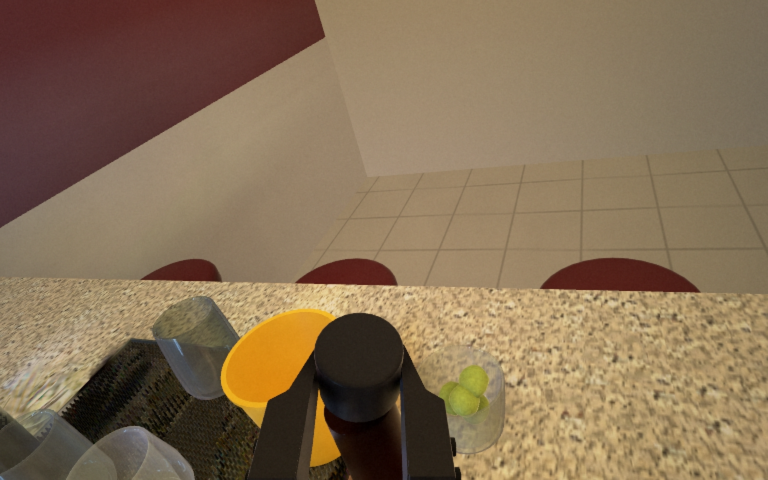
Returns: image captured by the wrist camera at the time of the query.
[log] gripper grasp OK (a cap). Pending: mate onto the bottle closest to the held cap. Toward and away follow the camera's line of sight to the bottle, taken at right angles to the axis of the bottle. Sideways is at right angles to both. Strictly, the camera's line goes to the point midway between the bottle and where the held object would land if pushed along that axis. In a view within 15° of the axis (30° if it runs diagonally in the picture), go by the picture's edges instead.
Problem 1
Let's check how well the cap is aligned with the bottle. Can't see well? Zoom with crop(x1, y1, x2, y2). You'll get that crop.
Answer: crop(280, 310, 440, 470)
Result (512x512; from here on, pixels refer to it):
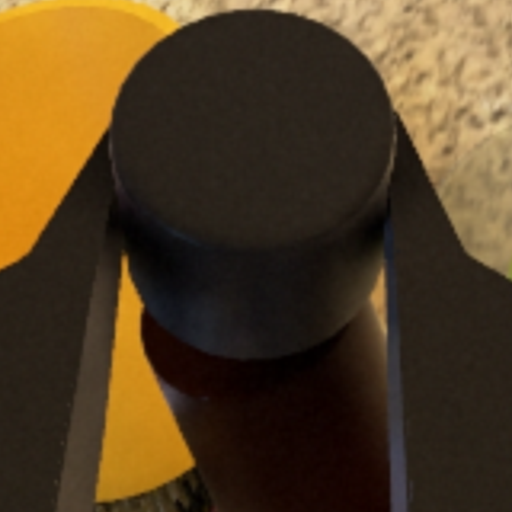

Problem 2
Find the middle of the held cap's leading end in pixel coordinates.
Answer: (256, 233)

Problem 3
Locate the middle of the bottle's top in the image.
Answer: (247, 294)

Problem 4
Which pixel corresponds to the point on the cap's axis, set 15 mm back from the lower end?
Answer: (253, 163)

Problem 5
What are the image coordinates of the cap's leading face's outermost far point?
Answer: (217, 128)

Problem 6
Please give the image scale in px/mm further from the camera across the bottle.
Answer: 6.3

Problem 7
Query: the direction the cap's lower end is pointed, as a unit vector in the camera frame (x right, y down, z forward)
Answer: [-0.02, 0.73, 0.68]

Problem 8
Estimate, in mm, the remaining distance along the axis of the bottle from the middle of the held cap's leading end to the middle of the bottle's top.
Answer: 10.4 mm

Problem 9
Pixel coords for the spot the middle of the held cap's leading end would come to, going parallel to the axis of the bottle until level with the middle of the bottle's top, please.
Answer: (279, 289)

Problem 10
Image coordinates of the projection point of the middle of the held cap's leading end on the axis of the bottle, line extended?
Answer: (223, 238)

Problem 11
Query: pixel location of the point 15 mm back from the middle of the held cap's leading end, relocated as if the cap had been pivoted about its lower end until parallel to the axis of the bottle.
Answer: (220, 146)

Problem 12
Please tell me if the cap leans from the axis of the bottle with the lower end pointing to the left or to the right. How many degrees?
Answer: 10 deg left

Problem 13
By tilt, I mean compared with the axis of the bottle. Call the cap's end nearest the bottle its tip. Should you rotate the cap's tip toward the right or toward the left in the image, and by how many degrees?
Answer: Toward the right, 10°

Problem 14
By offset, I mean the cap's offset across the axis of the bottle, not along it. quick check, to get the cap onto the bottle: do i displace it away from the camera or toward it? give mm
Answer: away from the camera, 1.5 mm

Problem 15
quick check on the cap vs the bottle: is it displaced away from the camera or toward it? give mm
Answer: toward the camera, 1.5 mm

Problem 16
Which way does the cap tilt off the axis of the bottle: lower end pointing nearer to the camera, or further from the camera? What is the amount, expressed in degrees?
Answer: 15 deg further
